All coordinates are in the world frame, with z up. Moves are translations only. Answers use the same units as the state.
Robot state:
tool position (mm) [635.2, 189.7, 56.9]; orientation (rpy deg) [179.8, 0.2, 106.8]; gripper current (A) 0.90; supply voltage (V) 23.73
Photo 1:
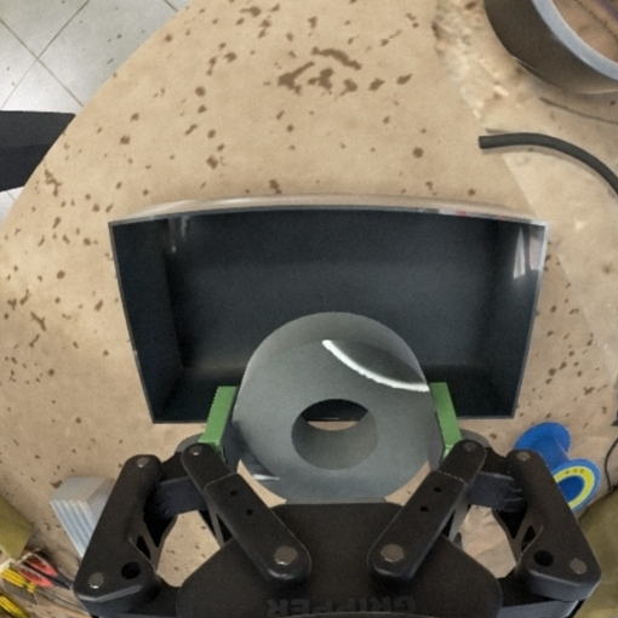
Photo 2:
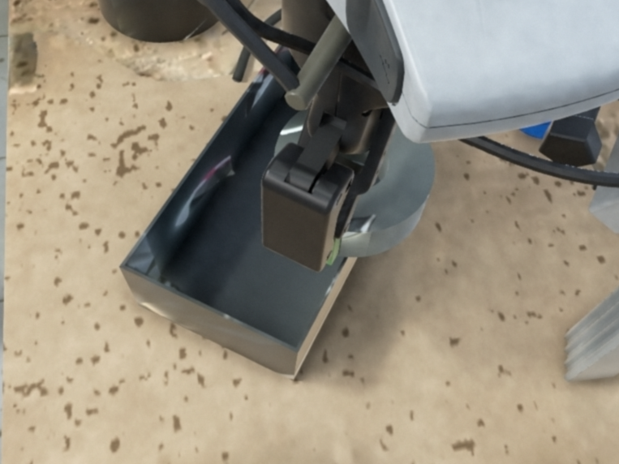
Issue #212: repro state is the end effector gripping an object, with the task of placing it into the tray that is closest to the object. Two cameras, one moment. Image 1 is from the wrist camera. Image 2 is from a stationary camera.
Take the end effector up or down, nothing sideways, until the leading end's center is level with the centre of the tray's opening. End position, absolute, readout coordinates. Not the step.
[635.2, 189.7, 51.7]
